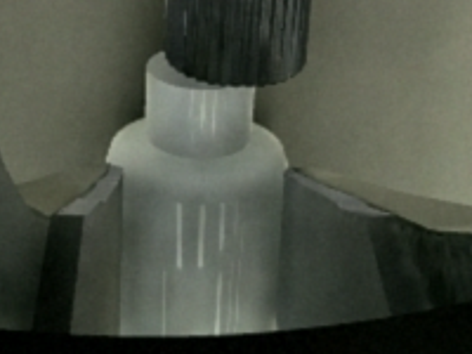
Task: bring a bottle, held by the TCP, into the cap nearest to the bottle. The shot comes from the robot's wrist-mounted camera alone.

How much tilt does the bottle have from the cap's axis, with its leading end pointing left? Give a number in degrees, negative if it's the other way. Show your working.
Leading end at (201, 67)
30 mm back along its center line: (191, 292)
If it were straight, that would be at (191, 287)
The difference has a component of 0.6 px right
At about 8.14 px/mm, that's 0.6 / 8.14 = 0.1 mm
Its tail end leans asin(0.1 / 30) = 0° that way
Answer: 0
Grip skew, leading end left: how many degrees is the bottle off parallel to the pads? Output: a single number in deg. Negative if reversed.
-1
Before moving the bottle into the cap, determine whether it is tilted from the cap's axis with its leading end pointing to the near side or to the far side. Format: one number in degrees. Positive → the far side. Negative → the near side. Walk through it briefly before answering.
Leading end at (201, 67)
30 mm back along its center line: (191, 292)
If it were straight, that would be at (191, 287)
The difference has a component of 4.8 px to the near side
At about 4.97 px/mm, that's 4.8 / 4.97 = 1.0 mm
Its tail end leans asin(1.0 / 30) = 2° that way, so its leading end points to the far side
Answer: 2
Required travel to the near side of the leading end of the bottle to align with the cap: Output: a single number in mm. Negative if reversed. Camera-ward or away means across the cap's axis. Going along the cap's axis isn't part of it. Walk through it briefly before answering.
Leading end at (201, 67), cap at (234, 59)
Gap along the axis ≈ 0.3 mm
Pushed straight in, it lands at (201, 64)
Its miss has a component of 7.2 px to the near side
Scale that way ≈ 3.87 px/mm
Offset = 7.2 / 3.87 = 1.9 mm
Answer: -1.9
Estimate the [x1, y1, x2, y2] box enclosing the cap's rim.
[177, 36, 292, 85]
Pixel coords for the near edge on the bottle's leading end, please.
(199, 89)
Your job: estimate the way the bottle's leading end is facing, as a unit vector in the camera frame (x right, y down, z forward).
[0.04, -0.88, -0.47]
